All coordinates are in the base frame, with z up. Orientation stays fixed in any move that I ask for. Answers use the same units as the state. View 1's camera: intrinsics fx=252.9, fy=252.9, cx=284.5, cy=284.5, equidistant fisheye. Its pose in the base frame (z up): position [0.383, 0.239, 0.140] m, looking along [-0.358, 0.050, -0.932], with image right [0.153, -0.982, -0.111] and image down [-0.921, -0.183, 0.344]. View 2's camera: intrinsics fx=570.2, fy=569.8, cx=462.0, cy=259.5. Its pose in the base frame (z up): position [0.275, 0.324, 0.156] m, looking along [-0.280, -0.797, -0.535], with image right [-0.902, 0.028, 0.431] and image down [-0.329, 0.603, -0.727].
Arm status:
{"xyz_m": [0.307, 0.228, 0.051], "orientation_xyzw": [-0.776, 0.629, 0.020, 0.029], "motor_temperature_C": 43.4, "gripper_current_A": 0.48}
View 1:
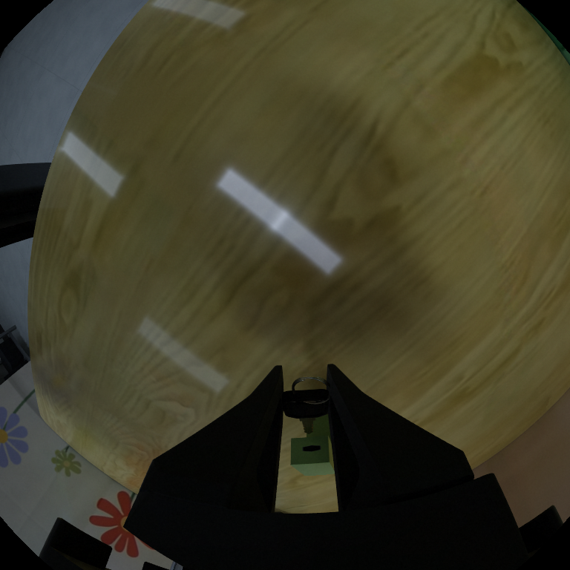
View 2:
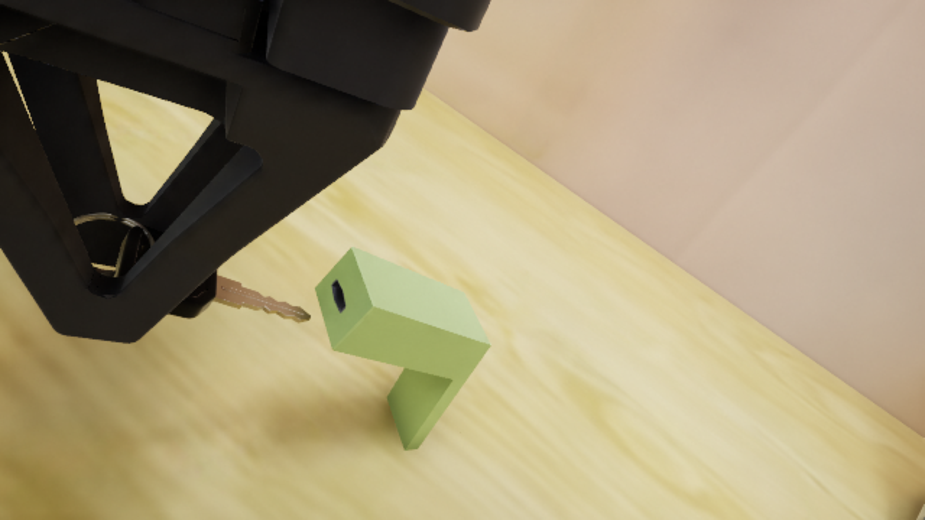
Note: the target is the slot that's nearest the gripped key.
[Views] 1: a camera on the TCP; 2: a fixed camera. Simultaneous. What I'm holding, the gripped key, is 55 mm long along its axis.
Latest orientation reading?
[-0.776, 0.629, 0.020, 0.029]
